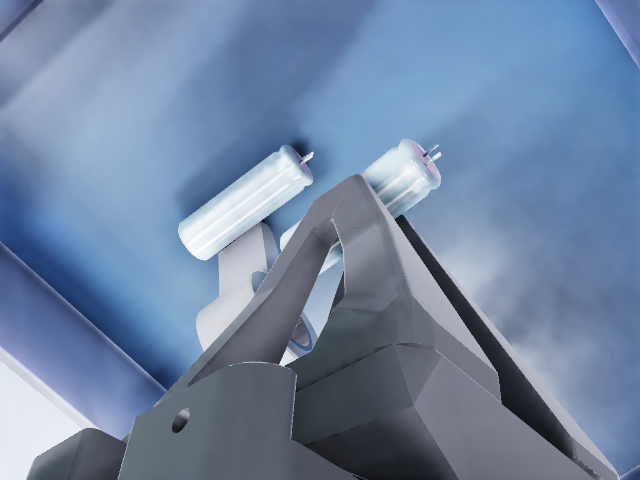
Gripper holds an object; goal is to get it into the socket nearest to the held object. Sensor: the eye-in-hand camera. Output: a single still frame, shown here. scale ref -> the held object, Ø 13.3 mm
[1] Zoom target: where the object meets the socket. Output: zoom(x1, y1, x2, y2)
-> zoom(180, 110, 510, 440)
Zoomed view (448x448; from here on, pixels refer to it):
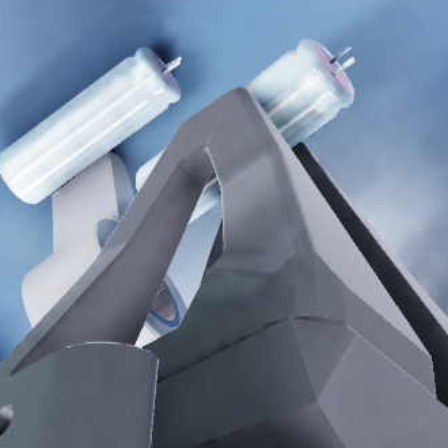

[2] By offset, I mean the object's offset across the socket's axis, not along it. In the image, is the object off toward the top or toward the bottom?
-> Top

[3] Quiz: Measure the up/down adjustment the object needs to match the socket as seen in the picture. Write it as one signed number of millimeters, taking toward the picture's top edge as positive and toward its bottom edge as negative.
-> -11 mm

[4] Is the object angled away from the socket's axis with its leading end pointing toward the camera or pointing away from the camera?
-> Away

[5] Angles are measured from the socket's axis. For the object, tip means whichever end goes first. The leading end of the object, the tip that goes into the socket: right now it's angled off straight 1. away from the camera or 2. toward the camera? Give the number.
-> 1

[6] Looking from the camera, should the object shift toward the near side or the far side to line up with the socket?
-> Near side
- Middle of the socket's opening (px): [147, 282]
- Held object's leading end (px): [158, 200]
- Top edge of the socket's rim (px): [120, 245]
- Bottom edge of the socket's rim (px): [174, 319]
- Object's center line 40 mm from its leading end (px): [329, 69]
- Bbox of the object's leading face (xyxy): [133, 170, 183, 230]
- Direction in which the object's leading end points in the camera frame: [-0.73, 0.56, 0.39]
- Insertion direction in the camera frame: [-0.79, 0.58, 0.20]
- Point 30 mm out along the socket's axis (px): [278, 187]
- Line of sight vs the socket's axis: 73°
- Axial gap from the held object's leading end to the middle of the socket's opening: 10 mm
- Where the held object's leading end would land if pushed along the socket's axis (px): [116, 231]
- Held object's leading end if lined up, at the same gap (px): [191, 250]
